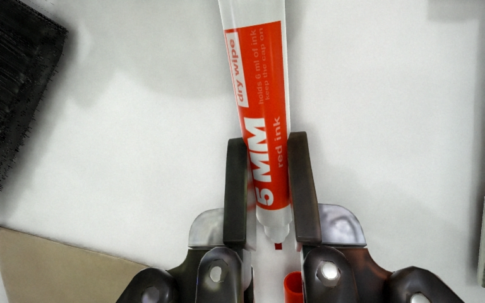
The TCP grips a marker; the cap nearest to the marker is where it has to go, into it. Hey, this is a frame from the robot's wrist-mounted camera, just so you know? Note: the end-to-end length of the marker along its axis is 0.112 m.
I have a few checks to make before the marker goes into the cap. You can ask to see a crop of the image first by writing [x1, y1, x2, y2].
[180, 143, 340, 303]
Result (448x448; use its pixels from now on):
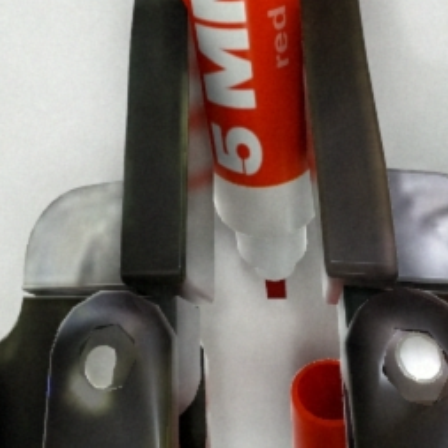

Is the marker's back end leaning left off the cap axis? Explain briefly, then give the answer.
Leading end at (276, 291)
50 mm back along its center line: (248, 41)
If it were straight, that would be at (234, 17)
The difference has a component of 12.0 px right
At about 7.17 px/mm, that's 12.0 / 7.17 = 1.7 mm
Its back end leans asin(1.7 / 50) = 2° that way, so its leading end points left
So: no

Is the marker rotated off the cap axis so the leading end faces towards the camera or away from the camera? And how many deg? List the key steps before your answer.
Leading end at (276, 291)
50 mm back along its center line: (248, 41)
If it were straight, that would be at (234, 17)
The difference has a component of 20.9 px towards the camera
At about 2.49 px/mm, that's 20.9 / 2.49 = 8.4 mm
Its back end leans asin(8.4 / 50) = 10° that way, so its leading end points away from the camera
So: 10 deg away

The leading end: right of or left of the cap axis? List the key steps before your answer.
Leading end at (276, 291), cap at (330, 390)
Gap along the axis ≈ 25.8 mm
Pushed straight in, it lands at (294, 404)
Its miss has a component of 37.9 px left
Scale that way ≈ 5.5 px/mm
Offset = 37.9 / 5.5 = 6.9 mm
So: left

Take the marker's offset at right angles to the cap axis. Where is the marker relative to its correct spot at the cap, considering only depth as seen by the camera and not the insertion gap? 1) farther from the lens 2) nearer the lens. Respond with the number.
2

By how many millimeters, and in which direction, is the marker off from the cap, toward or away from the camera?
2.3 mm toward the camera
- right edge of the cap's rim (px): (363, 388)
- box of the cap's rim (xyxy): [297, 364, 364, 419]
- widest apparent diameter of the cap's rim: 67 px
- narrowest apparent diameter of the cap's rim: 55 px
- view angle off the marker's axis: 39 deg
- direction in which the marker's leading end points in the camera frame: [0.15, 0.86, 0.48]
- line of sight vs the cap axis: 41 deg
